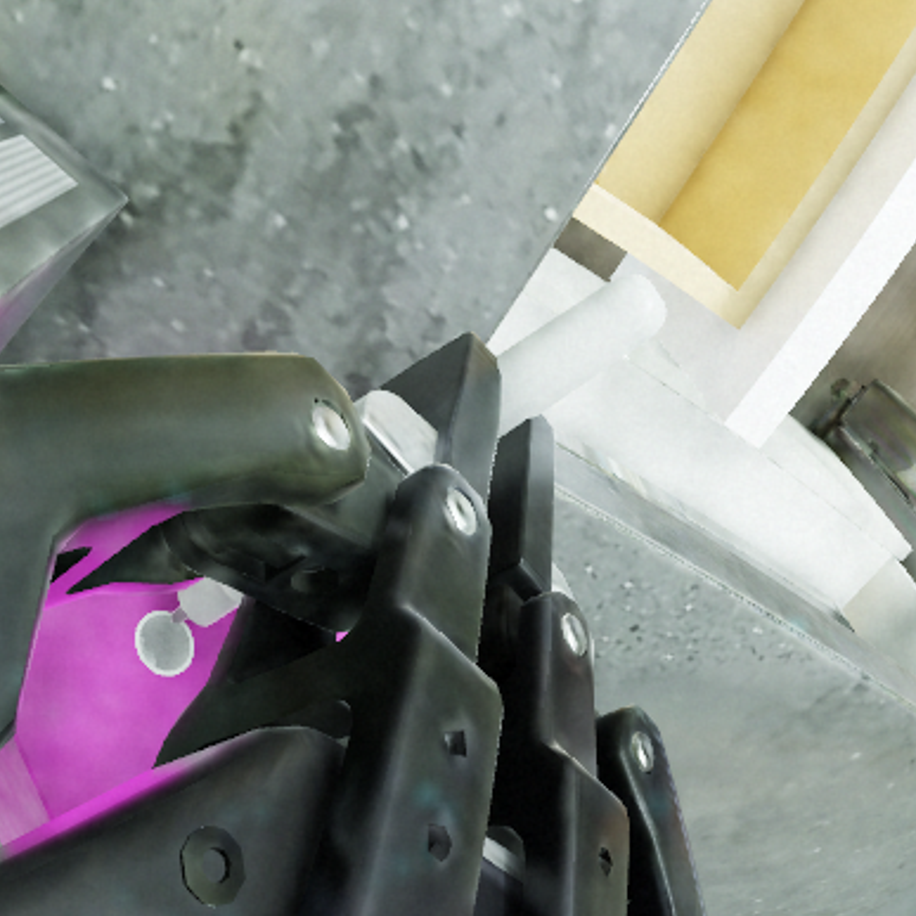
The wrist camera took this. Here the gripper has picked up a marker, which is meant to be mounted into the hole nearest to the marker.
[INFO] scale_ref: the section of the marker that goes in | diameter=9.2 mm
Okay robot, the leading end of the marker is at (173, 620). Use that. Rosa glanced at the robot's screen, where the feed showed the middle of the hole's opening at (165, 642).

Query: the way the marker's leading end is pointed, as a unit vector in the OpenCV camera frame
[-0.73, 0.48, 0.48]
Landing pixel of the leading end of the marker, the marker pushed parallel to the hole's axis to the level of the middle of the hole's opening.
(167, 623)
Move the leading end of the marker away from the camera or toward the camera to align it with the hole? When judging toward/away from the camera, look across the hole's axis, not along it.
Toward
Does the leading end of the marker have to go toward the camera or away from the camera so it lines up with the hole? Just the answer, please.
Toward
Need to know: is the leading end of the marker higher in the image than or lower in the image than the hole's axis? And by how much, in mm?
3.2 mm higher
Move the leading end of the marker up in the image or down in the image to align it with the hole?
Down
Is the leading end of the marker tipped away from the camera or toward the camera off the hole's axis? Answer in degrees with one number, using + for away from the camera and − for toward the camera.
-17
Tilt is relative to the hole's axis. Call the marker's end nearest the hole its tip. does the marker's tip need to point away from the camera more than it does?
yes
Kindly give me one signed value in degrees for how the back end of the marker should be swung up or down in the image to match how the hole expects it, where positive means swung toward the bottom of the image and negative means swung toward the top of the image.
+6°
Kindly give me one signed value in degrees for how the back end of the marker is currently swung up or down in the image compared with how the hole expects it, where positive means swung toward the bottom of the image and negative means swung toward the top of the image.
-6°
